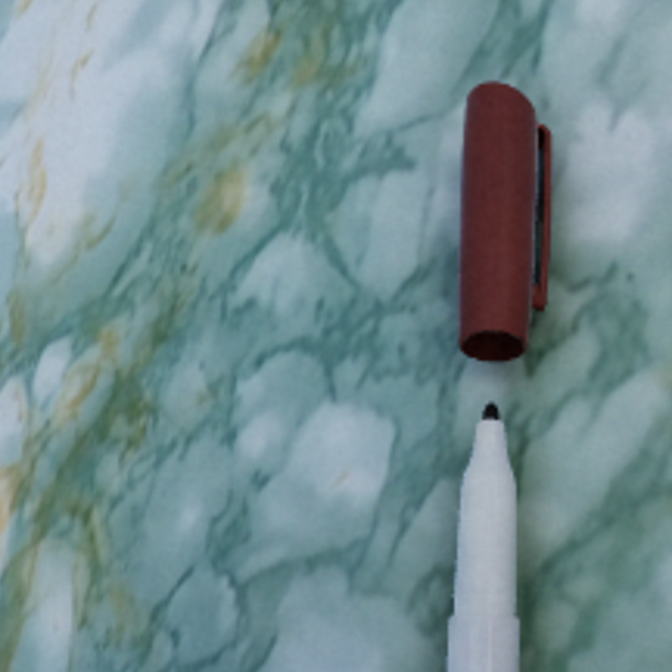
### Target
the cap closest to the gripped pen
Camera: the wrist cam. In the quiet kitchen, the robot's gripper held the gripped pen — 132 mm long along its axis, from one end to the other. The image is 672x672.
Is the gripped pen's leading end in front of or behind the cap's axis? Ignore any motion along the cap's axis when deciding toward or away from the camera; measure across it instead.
Behind
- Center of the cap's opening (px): (493, 347)
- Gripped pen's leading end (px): (491, 402)
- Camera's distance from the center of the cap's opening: 10.7 cm
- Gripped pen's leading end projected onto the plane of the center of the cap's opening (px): (493, 353)
